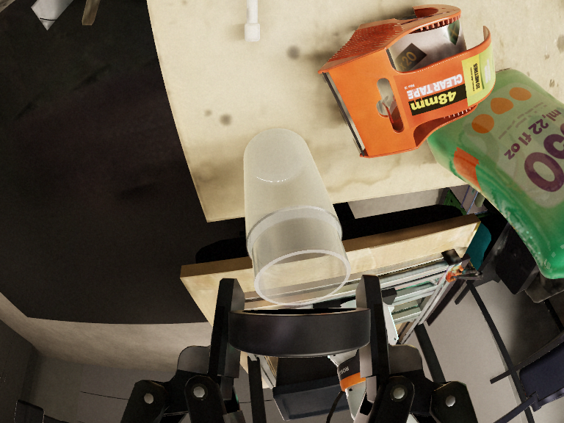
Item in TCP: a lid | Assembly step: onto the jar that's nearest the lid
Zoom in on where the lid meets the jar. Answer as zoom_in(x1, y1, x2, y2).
zoom_in(130, 173, 380, 423)
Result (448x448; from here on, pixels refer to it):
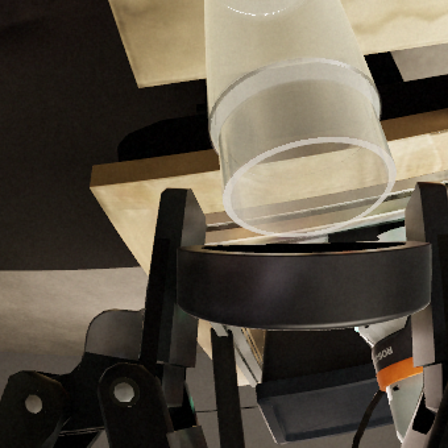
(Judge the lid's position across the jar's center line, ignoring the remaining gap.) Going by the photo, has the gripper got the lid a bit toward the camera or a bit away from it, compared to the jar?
A bit toward the camera, 5.8 mm.
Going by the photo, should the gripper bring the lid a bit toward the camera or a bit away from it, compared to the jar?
A bit away from the camera, 5.8 mm.
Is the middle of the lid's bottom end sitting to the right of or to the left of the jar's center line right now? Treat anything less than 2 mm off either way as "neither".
Left
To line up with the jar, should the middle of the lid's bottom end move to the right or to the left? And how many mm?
3.8 mm right
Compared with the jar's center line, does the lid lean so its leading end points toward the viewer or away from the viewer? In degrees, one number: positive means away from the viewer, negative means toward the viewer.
-29
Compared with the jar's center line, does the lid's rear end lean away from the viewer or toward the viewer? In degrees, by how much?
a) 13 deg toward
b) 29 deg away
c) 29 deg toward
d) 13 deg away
b
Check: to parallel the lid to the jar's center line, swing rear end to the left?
No
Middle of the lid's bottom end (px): [303, 247]
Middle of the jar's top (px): [311, 194]
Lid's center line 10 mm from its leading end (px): [304, 295]
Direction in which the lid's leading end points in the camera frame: [-0.01, -0.95, 0.32]
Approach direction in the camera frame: [-0.13, -0.66, 0.74]
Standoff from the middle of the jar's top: 16.1 mm
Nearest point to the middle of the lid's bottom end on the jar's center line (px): [324, 255]
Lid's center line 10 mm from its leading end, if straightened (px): [312, 291]
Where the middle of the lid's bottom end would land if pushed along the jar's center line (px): [292, 183]
